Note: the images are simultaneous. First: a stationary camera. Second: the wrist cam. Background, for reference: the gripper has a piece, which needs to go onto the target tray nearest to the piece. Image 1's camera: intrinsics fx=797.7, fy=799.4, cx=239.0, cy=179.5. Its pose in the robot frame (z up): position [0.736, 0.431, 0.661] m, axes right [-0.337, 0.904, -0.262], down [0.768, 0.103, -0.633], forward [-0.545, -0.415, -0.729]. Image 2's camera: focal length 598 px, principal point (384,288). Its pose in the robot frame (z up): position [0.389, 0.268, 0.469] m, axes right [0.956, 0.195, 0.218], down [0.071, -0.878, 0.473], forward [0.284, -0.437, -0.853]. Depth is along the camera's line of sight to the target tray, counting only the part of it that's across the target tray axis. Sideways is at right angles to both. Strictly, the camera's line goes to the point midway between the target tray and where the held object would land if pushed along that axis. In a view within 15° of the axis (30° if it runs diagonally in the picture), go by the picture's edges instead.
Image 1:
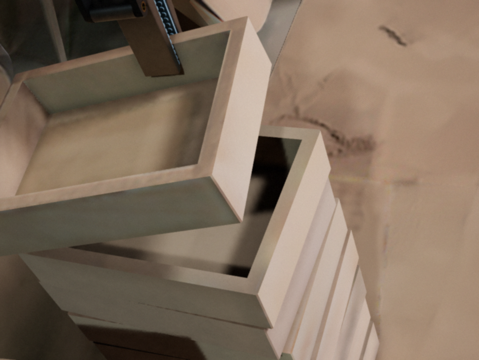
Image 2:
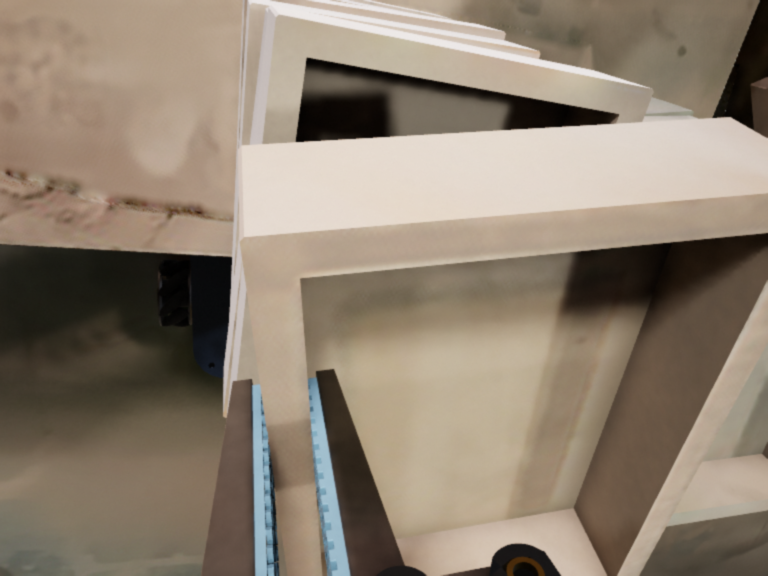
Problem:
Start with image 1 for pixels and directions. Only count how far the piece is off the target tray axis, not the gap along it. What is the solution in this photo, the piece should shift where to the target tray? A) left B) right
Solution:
B
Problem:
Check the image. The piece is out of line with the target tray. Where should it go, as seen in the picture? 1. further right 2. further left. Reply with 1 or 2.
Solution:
1
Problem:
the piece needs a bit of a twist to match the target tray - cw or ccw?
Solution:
cw
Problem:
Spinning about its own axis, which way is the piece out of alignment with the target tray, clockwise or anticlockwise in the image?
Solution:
It's out anticlockwise.
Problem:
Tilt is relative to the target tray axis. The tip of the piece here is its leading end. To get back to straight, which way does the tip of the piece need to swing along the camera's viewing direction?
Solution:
Away from the camera
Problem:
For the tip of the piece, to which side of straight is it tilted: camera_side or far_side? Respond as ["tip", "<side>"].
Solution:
["tip", "camera_side"]
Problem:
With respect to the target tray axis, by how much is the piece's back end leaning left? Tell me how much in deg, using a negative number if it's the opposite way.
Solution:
6
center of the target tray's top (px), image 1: (167,191)
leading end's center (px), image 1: (130,160)
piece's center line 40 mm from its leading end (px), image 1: (98,117)
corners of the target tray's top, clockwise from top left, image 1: (99,111), (321,129), (257,296), (14,252)
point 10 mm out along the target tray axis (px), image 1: (162,181)
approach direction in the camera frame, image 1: [0.26, 0.63, 0.73]
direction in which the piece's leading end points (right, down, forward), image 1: [0.39, 0.63, 0.67]
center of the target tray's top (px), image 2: (421,299)
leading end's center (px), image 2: (465,381)
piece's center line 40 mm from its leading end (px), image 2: (507,482)
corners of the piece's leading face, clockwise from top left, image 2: (237,144), (731,115), (582,503), (291,554)
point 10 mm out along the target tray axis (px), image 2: (429,313)
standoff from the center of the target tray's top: 0.0378 m
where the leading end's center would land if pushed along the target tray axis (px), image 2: (432,322)
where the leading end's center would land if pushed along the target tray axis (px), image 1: (151,197)
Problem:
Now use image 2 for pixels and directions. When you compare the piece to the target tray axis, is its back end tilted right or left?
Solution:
left
